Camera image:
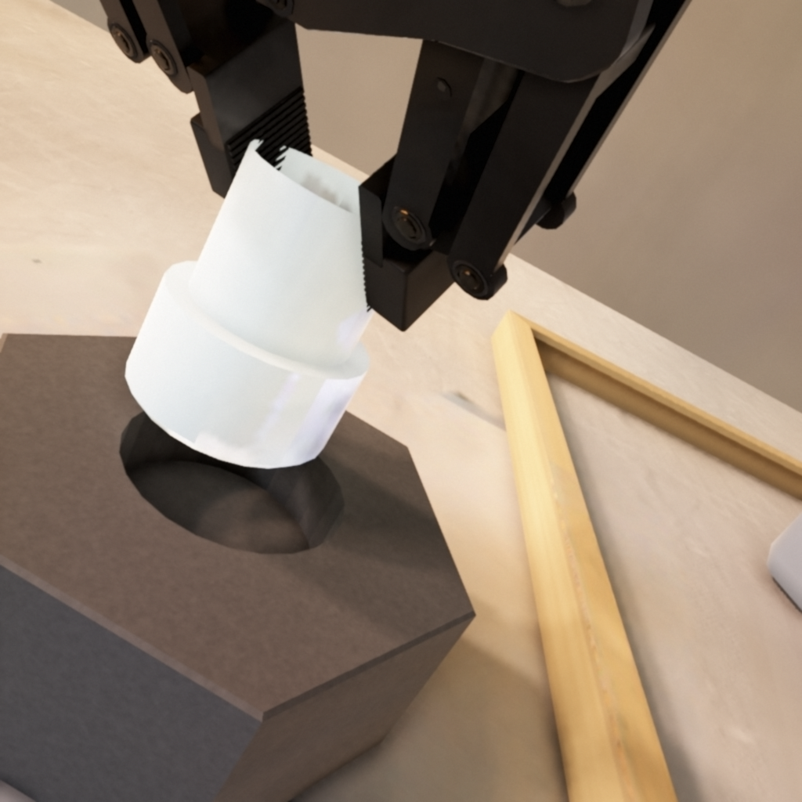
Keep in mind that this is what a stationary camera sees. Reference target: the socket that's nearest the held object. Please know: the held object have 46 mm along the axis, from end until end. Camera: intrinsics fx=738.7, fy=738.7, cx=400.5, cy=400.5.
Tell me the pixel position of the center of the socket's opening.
(239, 470)
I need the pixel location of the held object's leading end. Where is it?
(226, 409)
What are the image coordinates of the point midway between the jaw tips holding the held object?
(340, 241)
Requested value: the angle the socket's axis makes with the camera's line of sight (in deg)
55 deg
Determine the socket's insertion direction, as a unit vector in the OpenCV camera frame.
[-0.46, 0.79, 0.41]
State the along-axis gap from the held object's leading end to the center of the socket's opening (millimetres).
8.2 mm
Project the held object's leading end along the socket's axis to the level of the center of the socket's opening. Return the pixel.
(211, 443)
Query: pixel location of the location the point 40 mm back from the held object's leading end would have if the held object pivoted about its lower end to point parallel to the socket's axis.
(316, 216)
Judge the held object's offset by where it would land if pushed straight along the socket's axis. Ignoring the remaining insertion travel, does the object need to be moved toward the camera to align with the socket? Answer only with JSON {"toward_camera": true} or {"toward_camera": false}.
{"toward_camera": true}
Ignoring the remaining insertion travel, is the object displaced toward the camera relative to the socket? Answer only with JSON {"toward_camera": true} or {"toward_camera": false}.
{"toward_camera": false}
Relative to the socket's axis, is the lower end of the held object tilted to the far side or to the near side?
near side
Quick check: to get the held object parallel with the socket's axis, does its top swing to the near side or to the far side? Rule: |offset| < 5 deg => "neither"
neither
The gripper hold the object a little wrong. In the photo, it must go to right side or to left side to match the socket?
Right side
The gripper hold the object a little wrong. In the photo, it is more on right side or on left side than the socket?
Left side
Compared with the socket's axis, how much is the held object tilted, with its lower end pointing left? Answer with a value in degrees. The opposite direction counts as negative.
+1
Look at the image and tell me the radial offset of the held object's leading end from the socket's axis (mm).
8.1 mm
